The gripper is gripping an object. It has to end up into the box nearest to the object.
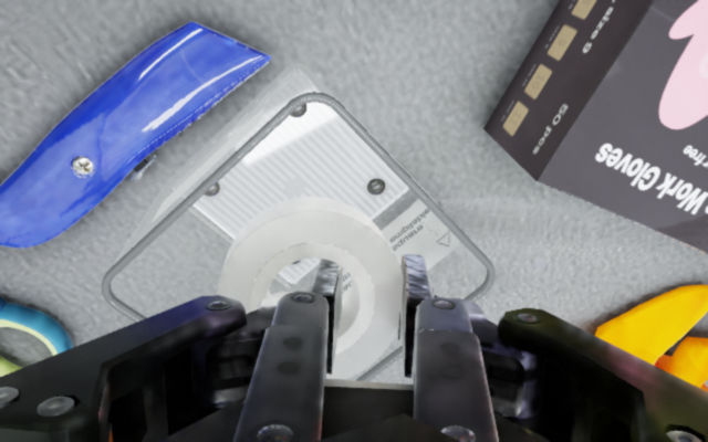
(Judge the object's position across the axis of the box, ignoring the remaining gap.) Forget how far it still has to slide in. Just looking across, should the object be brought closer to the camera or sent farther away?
farther away
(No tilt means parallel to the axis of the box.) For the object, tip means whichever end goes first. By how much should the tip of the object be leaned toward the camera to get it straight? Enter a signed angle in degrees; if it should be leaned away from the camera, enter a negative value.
16°
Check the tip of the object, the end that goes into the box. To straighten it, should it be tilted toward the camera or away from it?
Toward the camera
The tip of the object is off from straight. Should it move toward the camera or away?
toward
